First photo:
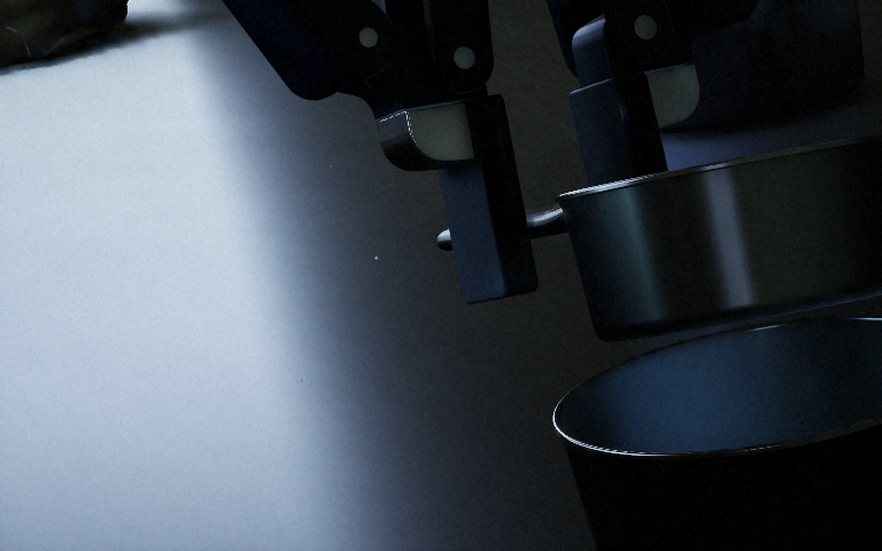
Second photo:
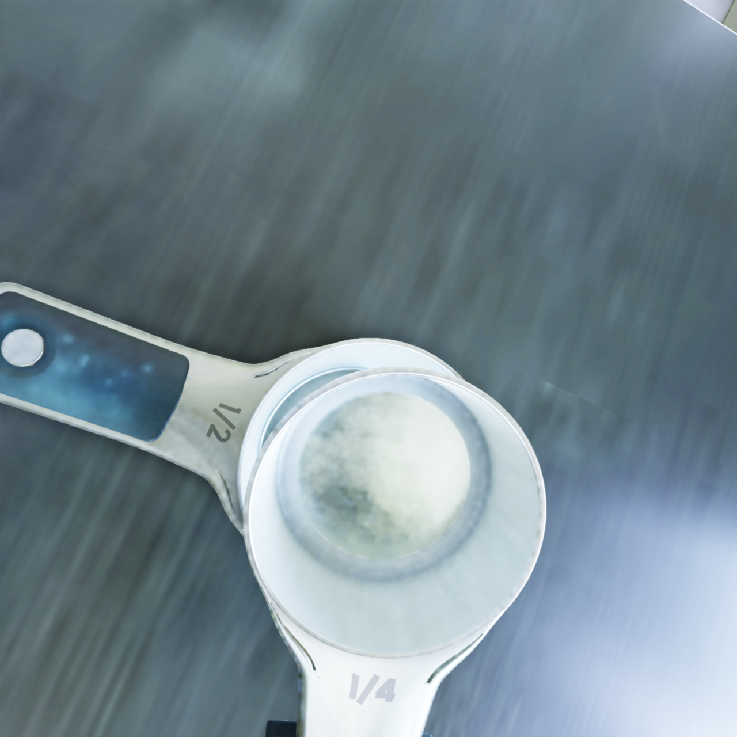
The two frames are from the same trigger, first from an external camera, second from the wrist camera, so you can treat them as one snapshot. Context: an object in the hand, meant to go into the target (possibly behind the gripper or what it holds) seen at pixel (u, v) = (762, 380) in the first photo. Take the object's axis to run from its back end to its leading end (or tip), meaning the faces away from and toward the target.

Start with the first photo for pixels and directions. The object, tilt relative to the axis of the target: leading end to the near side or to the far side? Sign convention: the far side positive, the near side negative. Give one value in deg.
-14
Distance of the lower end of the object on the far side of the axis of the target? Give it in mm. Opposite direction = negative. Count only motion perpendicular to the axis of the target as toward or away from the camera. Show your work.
The first photo: leading end at (754, 315), target at (762, 380)
The second photo: leading end at (384, 475), target at (374, 472)
Let g be the gap along the axis, d the offset away from the first photo's camera, and s the offset to the right in the first photo
s ≈ 0.4 mm
In the first photo it looks 10.9 mm out along the axis: 0.96 g + 0.28 d = 10.9
In the second photo it looks -0.3 mm across the axis (down is positive): 0.99 d - 0.14 s = -0.3
Solving: g = 11.4 mm, d = -0.2 mm
=> -0.2
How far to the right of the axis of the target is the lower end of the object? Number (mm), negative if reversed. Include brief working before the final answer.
Leading end at (754, 315), target at (762, 380)
Gap along the axis ≈ 11.4 mm
Pushed straight in, it lands at (765, 380)
Its miss has a component of 2.6 px right
Scale that way ≈ 5.94 px/mm
Offset = 2.6 / 5.94 = 0.4 mm
=> 0.4
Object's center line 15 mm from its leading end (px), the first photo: (737, 228)
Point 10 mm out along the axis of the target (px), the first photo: (752, 324)
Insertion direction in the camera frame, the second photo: [-0.21, 0.09, 0.97]
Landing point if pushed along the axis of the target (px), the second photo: (374, 470)
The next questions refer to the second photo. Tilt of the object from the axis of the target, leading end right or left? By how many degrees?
8 deg right
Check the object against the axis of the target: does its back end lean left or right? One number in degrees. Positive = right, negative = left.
-8
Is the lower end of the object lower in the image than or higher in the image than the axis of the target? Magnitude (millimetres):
0.5 mm higher
